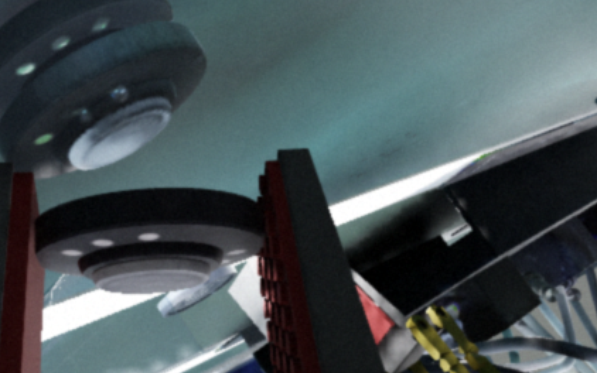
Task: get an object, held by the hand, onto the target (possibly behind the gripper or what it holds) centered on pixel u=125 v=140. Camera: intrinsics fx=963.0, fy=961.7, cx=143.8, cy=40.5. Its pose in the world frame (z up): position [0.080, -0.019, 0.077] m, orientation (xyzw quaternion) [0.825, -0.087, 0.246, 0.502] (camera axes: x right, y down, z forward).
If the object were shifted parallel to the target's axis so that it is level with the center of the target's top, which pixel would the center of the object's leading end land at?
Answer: [111, 157]
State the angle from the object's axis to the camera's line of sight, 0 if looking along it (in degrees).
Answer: 76°
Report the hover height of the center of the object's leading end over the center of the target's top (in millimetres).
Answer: 11.9 mm
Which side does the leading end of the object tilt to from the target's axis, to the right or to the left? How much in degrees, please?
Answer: Right, 26°
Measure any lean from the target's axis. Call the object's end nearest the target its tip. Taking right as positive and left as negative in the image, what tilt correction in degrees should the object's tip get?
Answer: -26°
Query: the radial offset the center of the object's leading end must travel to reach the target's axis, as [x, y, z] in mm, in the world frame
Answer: [2.0, 4.8, 0.0]
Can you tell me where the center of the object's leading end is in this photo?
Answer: [148, 220]
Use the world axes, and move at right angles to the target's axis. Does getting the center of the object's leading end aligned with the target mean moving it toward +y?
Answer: Yes
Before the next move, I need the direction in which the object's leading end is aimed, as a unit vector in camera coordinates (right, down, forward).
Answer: [-0.06, -0.90, 0.42]
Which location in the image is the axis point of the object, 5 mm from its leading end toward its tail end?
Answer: [150, 252]
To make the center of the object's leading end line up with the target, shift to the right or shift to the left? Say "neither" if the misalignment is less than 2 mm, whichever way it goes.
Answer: Right
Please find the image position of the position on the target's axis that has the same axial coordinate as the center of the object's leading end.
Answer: [163, 204]
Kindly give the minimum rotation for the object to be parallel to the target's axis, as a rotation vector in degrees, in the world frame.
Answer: [-4, 26, 0]
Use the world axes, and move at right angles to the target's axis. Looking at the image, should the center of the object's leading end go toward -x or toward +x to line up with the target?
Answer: +x
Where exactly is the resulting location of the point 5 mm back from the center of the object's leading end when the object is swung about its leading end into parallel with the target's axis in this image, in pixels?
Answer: [164, 248]
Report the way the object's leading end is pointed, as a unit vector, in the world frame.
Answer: [0.43, 0.06, -0.90]
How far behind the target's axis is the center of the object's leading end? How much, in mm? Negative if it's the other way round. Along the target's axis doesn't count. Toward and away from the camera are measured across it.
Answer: 4.1
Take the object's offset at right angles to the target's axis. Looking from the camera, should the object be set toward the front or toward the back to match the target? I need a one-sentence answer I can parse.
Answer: It should be set toward the front.
